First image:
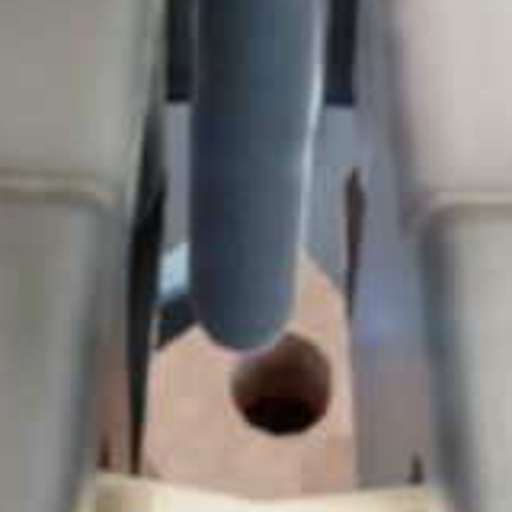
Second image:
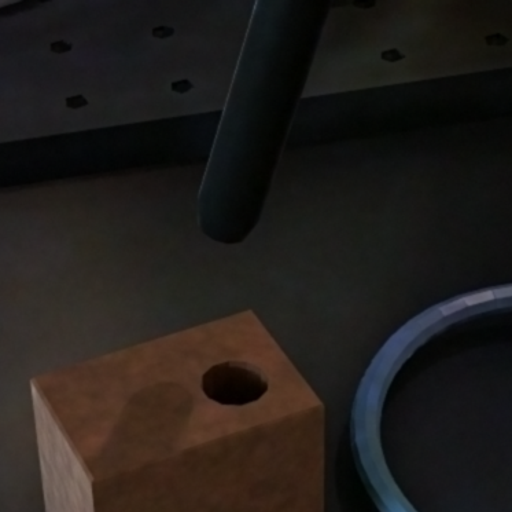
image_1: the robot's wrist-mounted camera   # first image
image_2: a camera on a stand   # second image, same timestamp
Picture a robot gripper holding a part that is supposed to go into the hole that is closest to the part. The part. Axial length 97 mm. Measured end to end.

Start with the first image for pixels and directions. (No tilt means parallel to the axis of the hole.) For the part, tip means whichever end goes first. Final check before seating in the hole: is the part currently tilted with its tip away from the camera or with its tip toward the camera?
It is tilted with its tip 16° toward the camera.

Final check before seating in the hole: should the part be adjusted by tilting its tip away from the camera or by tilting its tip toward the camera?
It should be adjusted by tilting its tip 16° away from the camera.

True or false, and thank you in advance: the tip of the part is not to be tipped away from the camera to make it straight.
False

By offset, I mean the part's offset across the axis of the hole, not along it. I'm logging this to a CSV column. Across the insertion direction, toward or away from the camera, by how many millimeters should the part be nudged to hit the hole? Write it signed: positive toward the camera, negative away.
-2

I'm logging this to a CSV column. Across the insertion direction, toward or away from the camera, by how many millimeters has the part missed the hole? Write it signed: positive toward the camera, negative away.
2

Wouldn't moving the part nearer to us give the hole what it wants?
No

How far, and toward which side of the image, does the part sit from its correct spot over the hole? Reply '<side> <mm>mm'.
left 4mm

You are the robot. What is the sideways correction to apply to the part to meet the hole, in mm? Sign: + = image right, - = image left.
+4 mm
